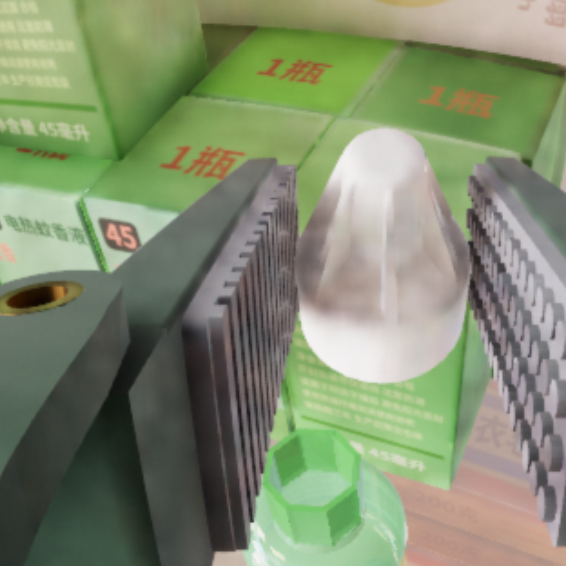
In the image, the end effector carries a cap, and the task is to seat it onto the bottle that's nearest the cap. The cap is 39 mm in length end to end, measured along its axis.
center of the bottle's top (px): (311, 468)
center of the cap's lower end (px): (382, 309)
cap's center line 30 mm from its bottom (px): (384, 198)
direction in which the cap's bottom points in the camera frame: [-0.02, 0.32, 0.95]
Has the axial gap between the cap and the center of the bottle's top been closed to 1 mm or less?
no
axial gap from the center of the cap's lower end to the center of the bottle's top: 45 mm
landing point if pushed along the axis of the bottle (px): (386, 454)
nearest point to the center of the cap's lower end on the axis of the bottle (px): (285, 326)
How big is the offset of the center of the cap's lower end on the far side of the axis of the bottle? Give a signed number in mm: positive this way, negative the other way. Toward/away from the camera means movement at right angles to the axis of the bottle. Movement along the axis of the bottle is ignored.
+2
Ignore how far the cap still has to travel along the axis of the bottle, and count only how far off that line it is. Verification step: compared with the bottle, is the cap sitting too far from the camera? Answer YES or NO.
YES
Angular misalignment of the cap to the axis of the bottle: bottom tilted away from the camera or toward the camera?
away
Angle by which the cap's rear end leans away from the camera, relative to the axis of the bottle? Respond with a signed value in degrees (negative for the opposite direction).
-12.9
